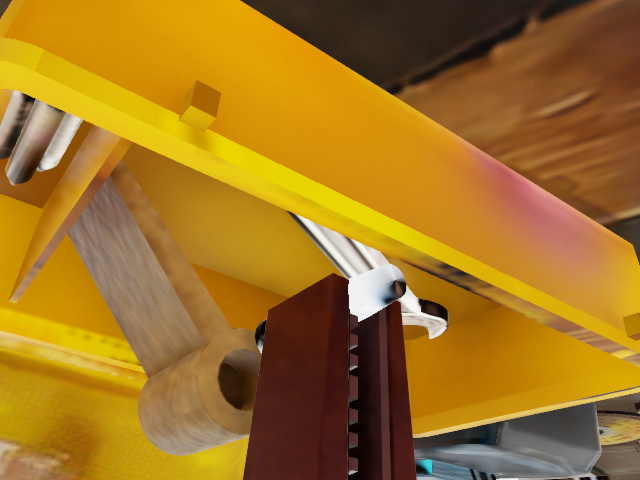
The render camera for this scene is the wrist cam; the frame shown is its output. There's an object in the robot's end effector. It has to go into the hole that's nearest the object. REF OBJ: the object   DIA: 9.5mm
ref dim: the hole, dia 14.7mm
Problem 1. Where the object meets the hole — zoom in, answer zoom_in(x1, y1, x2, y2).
zoom_in(170, 240, 390, 460)
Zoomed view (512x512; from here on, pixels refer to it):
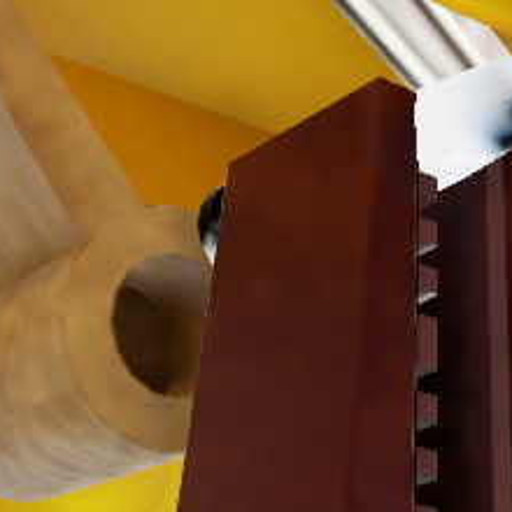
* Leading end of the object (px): (239, 231)
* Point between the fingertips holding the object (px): (378, 163)
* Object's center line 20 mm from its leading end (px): (370, 167)
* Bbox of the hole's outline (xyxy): [110, 251, 239, 399]
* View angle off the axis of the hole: 32 deg
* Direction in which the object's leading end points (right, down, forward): [-0.63, 0.39, 0.67]
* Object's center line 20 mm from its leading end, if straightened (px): (359, 169)
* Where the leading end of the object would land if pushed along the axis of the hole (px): (179, 262)
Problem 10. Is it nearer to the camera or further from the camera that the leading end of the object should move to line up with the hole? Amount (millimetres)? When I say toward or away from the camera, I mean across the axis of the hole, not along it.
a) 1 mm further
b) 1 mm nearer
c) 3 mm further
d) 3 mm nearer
d
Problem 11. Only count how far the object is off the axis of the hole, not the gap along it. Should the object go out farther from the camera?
No
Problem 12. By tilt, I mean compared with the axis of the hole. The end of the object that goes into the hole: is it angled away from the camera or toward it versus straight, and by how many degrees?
Toward the camera, 4°
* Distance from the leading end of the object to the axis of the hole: 6 mm
